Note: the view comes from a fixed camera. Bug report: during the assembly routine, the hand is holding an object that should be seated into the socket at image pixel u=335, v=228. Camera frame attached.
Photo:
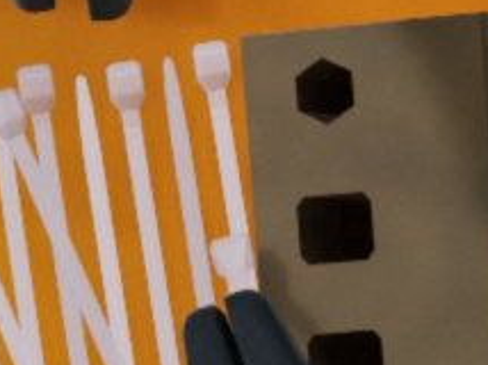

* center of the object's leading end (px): (231, 249)
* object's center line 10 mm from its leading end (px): (235, 272)
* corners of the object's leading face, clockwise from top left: (208, 240), (246, 229), (255, 257), (216, 269)
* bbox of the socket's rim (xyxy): [295, 191, 375, 265]
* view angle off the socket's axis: 17°
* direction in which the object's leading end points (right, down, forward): [0.02, -0.24, 0.97]
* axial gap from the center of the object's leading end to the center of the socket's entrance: 4.7 mm
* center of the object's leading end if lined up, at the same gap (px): (322, 227)
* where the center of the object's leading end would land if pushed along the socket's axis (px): (245, 249)

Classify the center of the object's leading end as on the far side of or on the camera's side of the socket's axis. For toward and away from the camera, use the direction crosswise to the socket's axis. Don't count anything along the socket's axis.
far side

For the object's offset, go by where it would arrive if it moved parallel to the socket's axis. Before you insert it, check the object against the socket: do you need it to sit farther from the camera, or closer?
Closer

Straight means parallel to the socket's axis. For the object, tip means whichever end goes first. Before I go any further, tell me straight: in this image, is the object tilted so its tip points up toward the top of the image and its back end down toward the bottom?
Yes

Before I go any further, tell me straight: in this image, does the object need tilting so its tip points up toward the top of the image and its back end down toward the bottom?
No

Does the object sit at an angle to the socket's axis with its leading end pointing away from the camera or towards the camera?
away

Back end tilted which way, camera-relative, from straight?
Toward the camera.

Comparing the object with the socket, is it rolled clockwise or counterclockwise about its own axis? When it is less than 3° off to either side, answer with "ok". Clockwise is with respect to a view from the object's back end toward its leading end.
counterclockwise

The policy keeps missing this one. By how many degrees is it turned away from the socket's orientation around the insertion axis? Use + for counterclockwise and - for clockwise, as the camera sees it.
10°

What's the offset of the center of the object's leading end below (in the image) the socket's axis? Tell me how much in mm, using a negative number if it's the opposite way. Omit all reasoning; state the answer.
2.6

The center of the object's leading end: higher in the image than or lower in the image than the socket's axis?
lower
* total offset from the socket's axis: 10.0 mm
